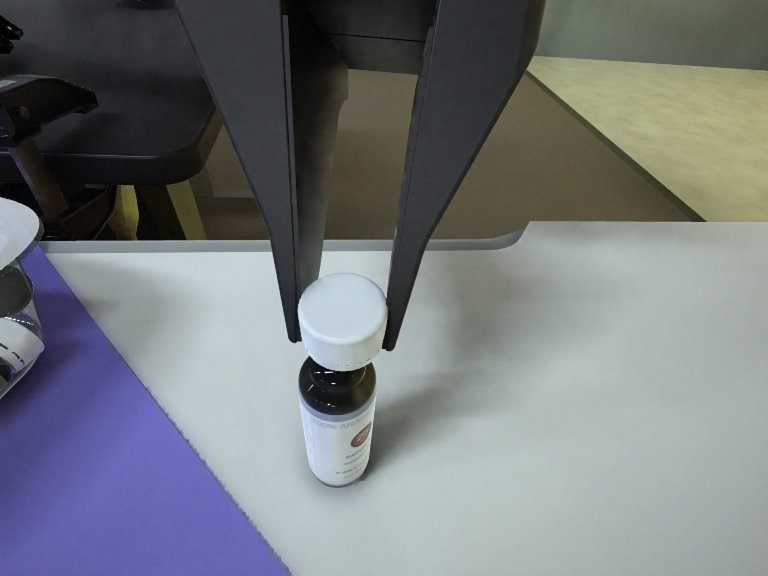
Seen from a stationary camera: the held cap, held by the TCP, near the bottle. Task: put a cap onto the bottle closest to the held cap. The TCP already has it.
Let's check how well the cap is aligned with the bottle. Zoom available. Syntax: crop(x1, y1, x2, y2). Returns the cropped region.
crop(260, 270, 420, 430)
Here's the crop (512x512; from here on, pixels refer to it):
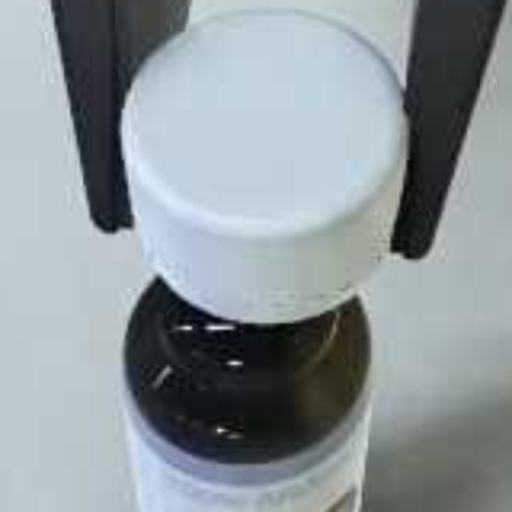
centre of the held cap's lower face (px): (271,209)
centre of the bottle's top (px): (248,282)
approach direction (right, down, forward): [-0.07, 0.71, 0.70]
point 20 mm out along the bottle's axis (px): (245,129)
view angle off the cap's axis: 32.8 degrees
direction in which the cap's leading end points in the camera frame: [-0.05, 0.64, 0.77]
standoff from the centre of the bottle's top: 10.8 mm
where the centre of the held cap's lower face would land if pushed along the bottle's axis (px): (270,286)

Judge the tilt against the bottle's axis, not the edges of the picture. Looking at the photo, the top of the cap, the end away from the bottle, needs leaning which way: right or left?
right

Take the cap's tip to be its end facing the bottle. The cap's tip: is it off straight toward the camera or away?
Away, by 5.9°.

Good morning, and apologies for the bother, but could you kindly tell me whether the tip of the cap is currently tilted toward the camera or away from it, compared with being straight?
Away
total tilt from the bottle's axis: 6.3 degrees
